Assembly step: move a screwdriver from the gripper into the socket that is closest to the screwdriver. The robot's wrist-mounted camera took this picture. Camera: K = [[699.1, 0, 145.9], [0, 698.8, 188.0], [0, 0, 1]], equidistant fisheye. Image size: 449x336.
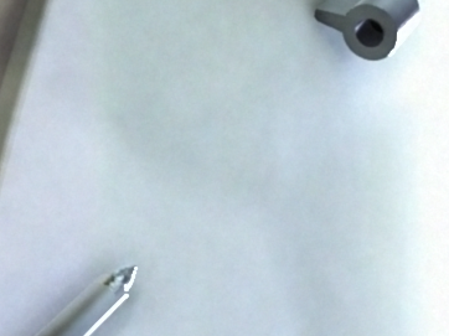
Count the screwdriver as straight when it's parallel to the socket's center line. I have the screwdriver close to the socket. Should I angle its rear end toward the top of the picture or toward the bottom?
Bottom
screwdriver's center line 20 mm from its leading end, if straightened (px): (90, 309)

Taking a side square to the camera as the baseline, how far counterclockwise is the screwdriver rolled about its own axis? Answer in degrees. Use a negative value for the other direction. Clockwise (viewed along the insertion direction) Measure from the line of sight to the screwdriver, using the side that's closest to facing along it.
29
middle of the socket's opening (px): (369, 33)
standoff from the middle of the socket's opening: 182 mm

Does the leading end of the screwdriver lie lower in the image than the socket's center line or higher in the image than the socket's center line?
lower

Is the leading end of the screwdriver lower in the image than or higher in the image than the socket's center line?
lower
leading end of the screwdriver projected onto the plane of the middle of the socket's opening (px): (359, 43)
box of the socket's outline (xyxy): [355, 18, 383, 47]
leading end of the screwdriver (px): (135, 266)

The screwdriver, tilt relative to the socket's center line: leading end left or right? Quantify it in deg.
3° left

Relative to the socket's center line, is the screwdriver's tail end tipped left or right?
right
